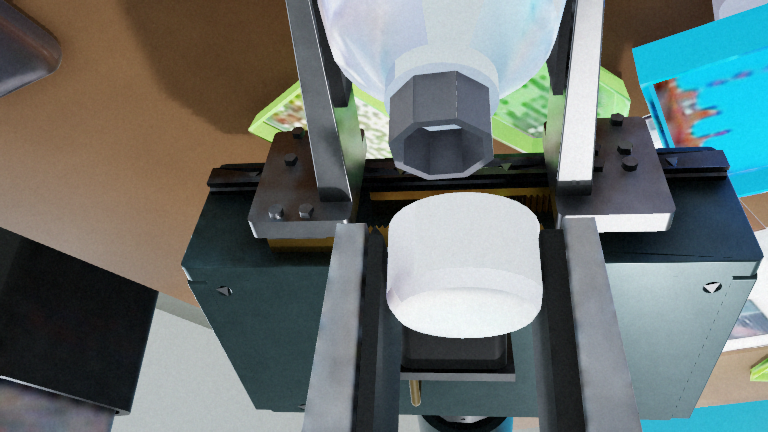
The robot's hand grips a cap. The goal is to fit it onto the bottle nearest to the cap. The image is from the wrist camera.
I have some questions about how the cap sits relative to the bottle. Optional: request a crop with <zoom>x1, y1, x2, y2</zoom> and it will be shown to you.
<zoom>330, 50, 620, 340</zoom>
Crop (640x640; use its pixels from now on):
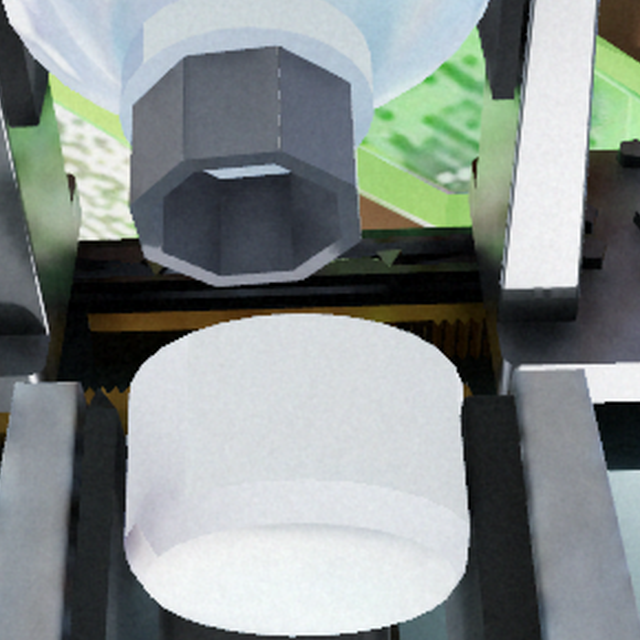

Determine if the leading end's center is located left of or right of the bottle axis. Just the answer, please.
right

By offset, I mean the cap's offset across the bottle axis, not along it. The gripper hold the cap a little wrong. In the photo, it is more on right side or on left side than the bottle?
Right side

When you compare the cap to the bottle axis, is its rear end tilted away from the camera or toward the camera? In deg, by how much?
toward, 1°

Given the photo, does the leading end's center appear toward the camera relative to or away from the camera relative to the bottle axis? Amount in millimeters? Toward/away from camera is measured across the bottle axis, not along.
0 mm
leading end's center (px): x=293, y=401
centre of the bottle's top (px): x=245, y=223
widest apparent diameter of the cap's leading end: 332 px
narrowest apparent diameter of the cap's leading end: 157 px
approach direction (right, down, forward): [0.04, -0.87, 0.49]
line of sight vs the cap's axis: 61°
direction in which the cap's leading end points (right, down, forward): [0.04, -0.87, 0.50]
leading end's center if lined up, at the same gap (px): x=246, y=399
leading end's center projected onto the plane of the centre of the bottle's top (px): x=289, y=225
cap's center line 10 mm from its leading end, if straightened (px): x=296, y=541
